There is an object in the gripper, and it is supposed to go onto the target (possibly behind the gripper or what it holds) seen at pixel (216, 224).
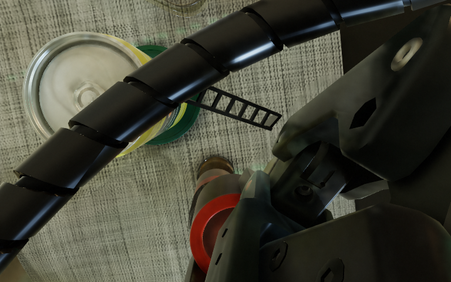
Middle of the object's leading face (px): (233, 210)
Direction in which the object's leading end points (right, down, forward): [0.00, -0.07, 1.00]
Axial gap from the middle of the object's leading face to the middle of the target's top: 0.0126 m
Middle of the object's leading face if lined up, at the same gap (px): (216, 234)
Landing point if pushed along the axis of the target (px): (232, 202)
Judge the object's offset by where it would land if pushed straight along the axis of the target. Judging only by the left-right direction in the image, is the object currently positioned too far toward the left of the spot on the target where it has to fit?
No
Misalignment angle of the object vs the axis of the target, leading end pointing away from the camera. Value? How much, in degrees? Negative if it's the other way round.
3.7
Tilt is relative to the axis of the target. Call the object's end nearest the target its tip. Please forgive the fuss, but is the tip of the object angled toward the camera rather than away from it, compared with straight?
No
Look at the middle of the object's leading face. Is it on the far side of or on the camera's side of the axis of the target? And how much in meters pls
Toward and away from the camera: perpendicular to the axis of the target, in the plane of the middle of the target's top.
0.0123 m to the camera's side
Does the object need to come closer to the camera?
No.
